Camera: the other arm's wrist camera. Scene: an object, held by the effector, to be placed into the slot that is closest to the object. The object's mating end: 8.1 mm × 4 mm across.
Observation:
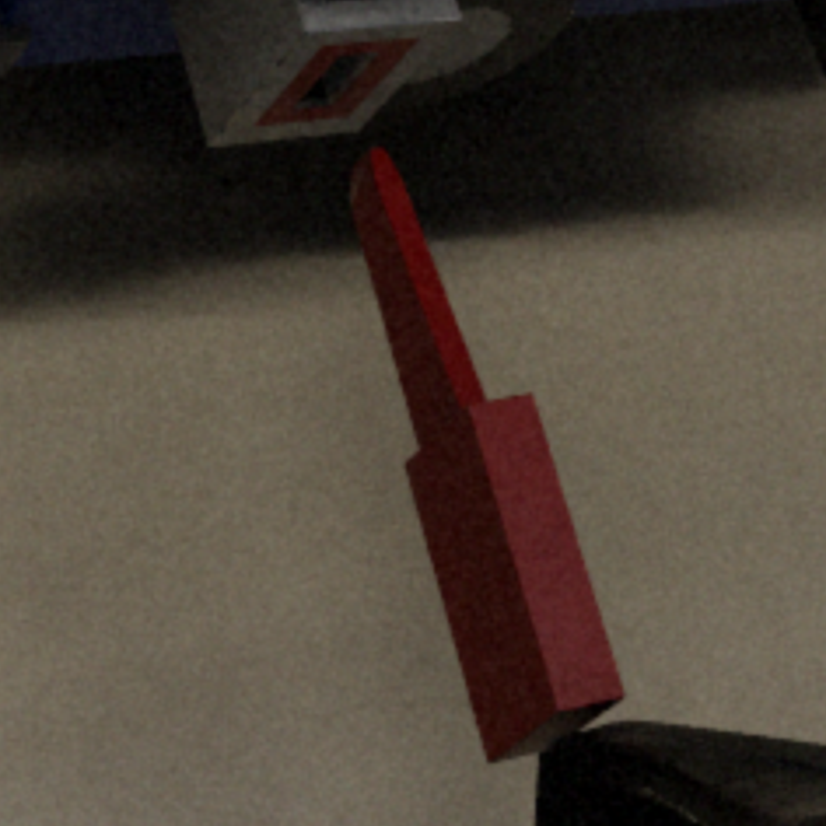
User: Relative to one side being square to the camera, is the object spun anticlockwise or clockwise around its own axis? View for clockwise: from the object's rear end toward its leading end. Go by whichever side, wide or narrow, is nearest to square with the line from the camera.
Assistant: Clockwise
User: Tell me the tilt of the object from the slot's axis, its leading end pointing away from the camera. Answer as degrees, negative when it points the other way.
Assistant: 0
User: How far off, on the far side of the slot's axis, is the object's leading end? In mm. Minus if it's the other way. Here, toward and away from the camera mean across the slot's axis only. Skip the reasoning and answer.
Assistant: 8.9
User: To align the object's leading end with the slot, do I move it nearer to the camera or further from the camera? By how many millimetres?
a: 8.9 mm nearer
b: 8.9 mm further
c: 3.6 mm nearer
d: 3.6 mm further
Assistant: a
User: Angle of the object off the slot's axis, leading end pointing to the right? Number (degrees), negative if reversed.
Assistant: 0
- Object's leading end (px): (366, 157)
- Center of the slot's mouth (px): (336, 81)
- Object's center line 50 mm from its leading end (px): (480, 552)
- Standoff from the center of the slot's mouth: 7.3 mm
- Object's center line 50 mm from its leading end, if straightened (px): (483, 551)
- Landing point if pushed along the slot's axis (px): (351, 104)
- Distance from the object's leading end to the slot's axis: 8.9 mm
